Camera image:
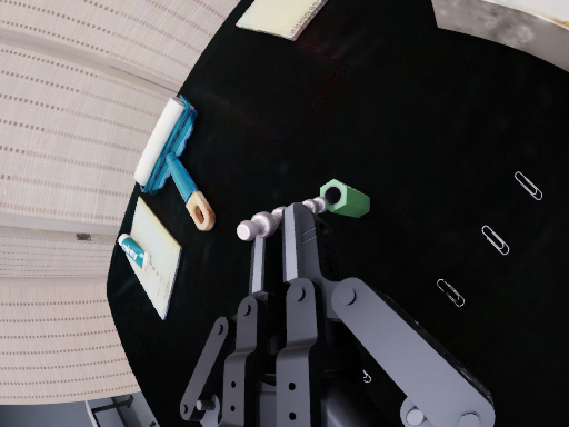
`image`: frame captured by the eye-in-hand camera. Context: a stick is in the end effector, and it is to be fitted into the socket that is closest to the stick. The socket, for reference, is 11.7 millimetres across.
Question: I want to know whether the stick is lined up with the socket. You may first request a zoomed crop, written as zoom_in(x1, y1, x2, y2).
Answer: zoom_in(270, 170, 390, 290)
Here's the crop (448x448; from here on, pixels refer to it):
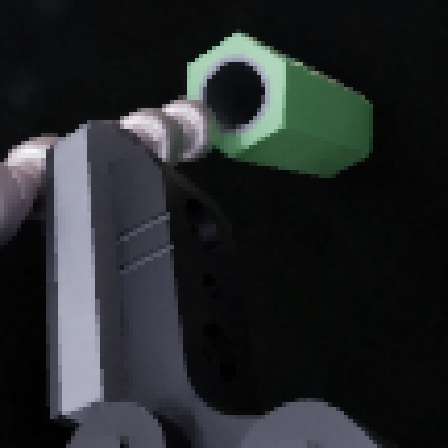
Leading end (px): [190, 128]
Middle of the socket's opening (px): [234, 94]
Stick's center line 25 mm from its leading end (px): [128, 150]
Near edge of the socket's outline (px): [263, 102]
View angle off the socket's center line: 27 deg
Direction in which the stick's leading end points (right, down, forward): [0.49, -0.16, 0.85]
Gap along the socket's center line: 3.5 mm
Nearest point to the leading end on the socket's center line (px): [225, 91]
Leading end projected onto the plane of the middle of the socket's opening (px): [199, 130]
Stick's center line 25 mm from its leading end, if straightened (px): [112, 109]
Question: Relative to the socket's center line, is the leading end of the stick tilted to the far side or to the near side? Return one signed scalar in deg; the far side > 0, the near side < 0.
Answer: 10
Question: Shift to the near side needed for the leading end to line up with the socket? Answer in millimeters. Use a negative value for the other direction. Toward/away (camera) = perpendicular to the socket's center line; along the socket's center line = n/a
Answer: 4.6
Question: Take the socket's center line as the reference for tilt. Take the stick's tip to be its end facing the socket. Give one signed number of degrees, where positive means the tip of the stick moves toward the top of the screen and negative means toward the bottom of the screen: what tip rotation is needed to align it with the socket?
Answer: -12
